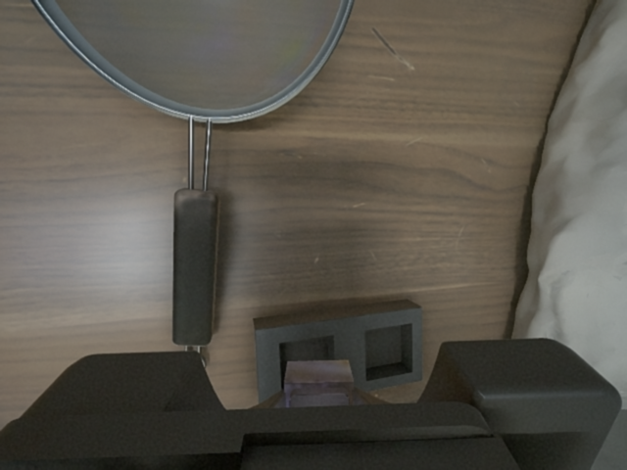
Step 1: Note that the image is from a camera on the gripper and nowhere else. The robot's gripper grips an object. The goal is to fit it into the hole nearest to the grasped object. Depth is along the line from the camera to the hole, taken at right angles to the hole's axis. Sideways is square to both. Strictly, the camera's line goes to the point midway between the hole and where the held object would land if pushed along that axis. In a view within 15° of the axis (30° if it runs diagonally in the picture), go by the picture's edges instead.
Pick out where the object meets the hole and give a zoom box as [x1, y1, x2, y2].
[230, 320, 370, 460]
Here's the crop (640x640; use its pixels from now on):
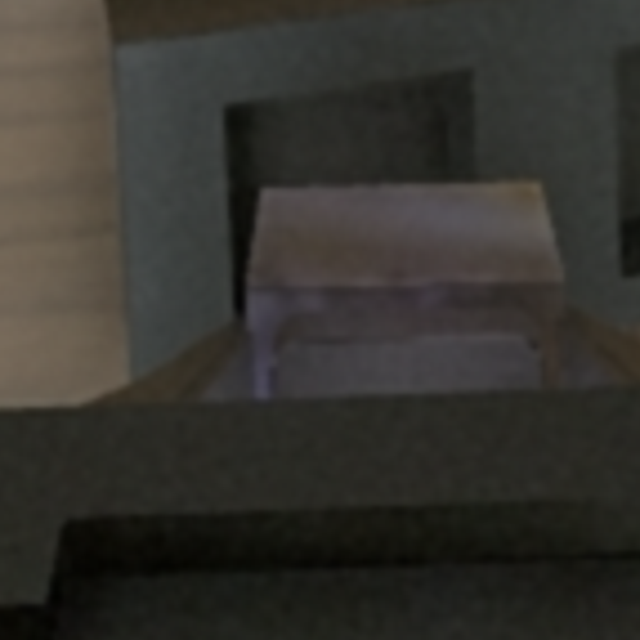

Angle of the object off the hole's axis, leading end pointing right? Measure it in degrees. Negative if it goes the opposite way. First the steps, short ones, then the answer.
Leading end at [403, 316]
10 mm back along its center line: [405, 373]
If it were straight, that would be at [427, 369]
The difference has a component of 21.7 px left
At about 9.56 px/mm, that's 21.7 / 9.56 = 2.3 mm
Its tail end leans asin(2.3 / 10) = 13° that way, so its leading end points right
So: 13

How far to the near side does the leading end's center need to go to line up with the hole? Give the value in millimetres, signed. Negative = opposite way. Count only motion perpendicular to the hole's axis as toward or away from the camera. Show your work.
Leading end at [403, 316], hole at [356, 208]
Gap along the axis ≈ 23.9 mm
Pushed straight in, it lands at [355, 211]
Its miss has a component of 2.0 px to the far side
Scale that way ≈ 6.99 px/mm
Offset = 2.0 / 6.99 = 0.3 mm
So: 0.3

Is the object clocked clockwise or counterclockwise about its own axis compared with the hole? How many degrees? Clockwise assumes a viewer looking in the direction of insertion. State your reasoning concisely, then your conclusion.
Across its leading end, its midline runs from [264, 319] to [541, 312]
Matched to the hole, that would run from [264, 322] to [541, 310]
So it's rolled about 1° clockwise
So: clockwise, 1 deg
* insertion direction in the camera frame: [-0.25, -0.07, 0.97]
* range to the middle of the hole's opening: 19.5 cm
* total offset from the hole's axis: 0.4 mm
